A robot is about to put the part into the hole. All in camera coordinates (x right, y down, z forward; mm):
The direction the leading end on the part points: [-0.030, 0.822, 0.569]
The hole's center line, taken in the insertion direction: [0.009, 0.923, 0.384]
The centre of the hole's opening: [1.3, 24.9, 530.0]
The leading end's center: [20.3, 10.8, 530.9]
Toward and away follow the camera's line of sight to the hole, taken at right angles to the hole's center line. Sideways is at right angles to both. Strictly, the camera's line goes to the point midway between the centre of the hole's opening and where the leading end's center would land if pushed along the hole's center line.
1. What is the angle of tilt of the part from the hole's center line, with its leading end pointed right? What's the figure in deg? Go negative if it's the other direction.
-2
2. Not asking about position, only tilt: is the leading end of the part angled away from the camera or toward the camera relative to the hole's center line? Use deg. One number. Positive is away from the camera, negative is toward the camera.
12
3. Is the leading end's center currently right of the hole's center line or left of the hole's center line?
right
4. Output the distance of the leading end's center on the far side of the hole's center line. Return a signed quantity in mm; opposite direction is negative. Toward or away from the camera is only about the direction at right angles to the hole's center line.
7
